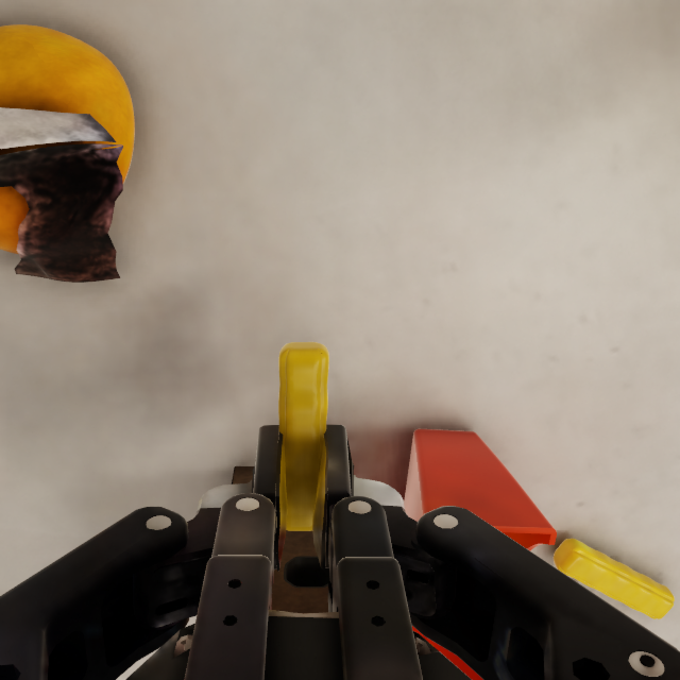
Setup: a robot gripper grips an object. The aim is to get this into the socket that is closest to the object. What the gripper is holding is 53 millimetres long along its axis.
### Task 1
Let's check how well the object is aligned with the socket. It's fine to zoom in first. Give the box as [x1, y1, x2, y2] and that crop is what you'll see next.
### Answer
[130, 340, 460, 670]
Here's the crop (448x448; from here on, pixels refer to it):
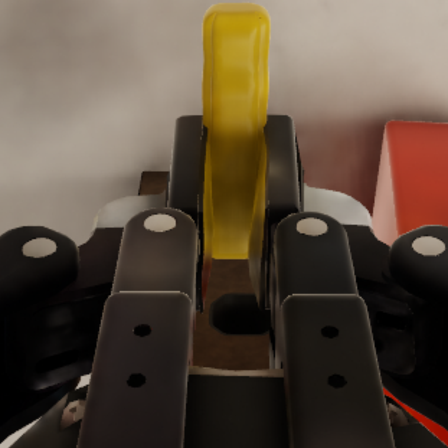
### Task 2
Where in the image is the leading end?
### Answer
(231, 249)
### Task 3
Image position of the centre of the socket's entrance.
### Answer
(244, 314)
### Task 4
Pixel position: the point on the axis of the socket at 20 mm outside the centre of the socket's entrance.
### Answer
(247, 236)
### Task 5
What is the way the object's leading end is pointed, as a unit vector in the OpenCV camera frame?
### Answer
[-0.03, 0.96, 0.28]
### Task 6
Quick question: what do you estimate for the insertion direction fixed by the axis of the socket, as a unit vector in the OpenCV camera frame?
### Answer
[-0.05, 0.93, 0.37]
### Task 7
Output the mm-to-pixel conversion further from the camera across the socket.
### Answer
3.1
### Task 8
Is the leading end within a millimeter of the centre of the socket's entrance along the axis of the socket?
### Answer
no
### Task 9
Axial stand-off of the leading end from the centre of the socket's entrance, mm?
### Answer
16.4 mm
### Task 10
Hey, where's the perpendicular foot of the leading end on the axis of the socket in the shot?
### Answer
(246, 250)
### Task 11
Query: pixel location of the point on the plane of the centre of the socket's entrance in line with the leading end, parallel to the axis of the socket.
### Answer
(229, 312)
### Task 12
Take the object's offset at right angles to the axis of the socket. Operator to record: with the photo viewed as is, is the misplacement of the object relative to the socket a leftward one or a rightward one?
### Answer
Leftward
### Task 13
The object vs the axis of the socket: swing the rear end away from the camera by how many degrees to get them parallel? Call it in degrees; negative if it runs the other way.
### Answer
-6
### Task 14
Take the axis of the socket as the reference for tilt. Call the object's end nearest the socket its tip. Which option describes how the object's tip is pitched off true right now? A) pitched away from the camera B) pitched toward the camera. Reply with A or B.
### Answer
B
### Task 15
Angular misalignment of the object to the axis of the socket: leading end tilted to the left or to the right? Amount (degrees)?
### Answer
right, 1°
